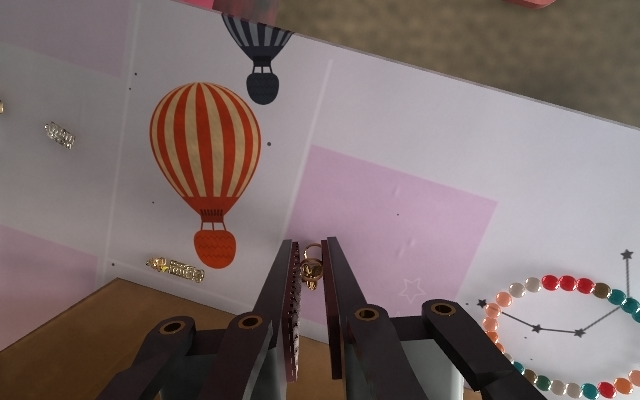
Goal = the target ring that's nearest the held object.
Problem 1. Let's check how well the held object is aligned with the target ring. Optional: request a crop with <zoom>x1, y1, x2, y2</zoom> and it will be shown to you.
<zoom>270, 210, 370, 310</zoom>
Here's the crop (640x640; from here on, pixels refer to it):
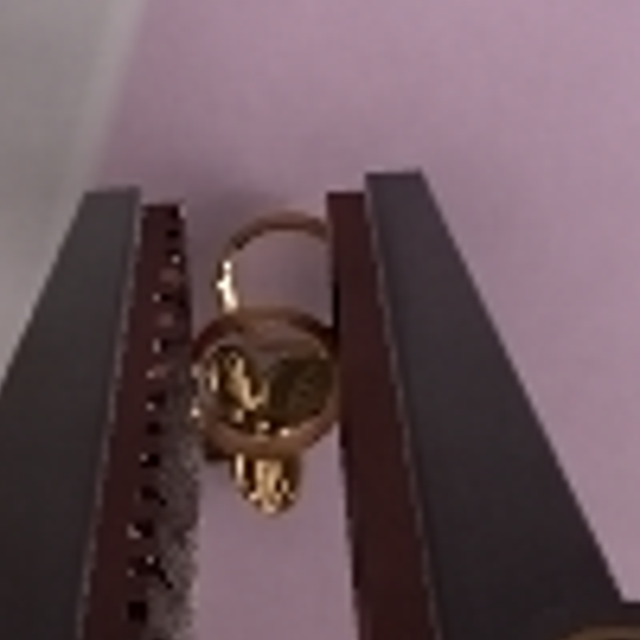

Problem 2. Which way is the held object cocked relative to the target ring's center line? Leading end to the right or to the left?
Left

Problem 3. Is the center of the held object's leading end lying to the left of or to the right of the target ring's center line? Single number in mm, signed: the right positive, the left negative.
-0.2

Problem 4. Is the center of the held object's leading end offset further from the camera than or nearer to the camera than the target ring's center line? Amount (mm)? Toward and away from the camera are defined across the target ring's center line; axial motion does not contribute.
0.2 mm further

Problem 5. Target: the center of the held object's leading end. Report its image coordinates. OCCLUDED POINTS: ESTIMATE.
[261, 376]

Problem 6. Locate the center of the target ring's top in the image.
[292, 293]

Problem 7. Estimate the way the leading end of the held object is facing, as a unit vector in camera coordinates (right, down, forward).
[-0.03, -0.28, 0.96]

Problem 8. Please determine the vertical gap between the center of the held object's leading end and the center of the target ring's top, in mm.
15.9

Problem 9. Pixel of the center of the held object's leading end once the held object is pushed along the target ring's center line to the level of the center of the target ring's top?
[289, 294]

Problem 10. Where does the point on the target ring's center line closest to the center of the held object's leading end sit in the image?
[264, 375]
